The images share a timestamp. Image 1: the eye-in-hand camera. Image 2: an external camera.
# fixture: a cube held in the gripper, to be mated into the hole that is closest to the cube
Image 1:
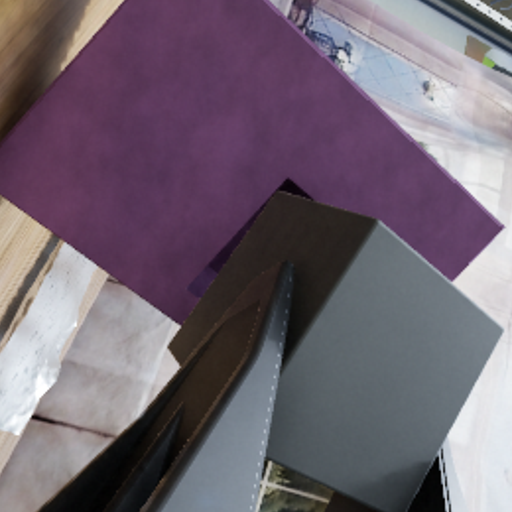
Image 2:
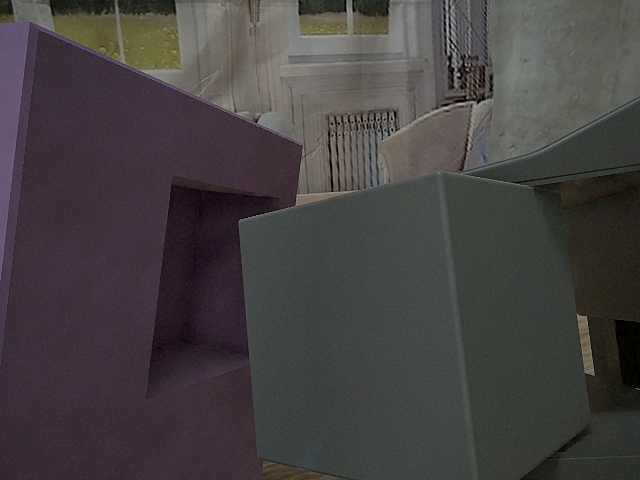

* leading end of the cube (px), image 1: [289, 308]
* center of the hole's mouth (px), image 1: [293, 279]
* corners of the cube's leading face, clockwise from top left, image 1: [276, 188], [389, 278], [301, 420], [165, 346]
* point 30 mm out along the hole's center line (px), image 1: [297, 317]
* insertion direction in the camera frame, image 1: [-0.14, -0.22, 0.97]
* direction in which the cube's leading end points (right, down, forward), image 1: [-0.53, -0.10, 0.84]
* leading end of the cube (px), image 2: [327, 324]
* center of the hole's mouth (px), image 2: [223, 283]
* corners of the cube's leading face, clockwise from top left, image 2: [236, 219], [378, 224], [397, 405], [256, 460]
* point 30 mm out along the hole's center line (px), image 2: [320, 301]
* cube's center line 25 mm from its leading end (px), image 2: [409, 321]
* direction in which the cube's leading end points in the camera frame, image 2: [-0.72, 0.13, 0.68]
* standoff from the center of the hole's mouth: 33.4 mm
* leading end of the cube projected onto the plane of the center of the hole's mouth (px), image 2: [217, 301]
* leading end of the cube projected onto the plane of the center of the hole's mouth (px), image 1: [286, 267]
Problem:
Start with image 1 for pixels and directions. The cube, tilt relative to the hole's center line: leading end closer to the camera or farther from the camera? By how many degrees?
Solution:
4 degrees farther
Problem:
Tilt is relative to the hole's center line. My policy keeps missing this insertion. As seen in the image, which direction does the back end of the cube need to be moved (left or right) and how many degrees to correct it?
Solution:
Left, 24 degrees
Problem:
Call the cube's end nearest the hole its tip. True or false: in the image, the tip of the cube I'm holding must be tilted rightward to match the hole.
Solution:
True
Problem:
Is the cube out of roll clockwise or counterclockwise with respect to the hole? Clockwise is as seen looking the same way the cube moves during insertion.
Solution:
counterclockwise
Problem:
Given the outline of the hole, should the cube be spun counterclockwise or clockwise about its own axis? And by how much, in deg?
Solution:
2 degrees clockwise
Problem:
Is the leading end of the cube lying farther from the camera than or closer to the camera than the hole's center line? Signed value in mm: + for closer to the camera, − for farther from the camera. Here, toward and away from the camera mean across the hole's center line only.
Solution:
4.9
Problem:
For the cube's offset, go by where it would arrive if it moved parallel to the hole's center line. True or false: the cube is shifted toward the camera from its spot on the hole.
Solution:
True
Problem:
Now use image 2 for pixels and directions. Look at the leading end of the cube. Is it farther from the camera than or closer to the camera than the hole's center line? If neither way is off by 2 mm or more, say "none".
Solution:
none
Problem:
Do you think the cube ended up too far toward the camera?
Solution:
Yes
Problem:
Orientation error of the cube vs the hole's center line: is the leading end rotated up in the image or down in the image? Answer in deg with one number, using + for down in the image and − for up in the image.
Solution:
10
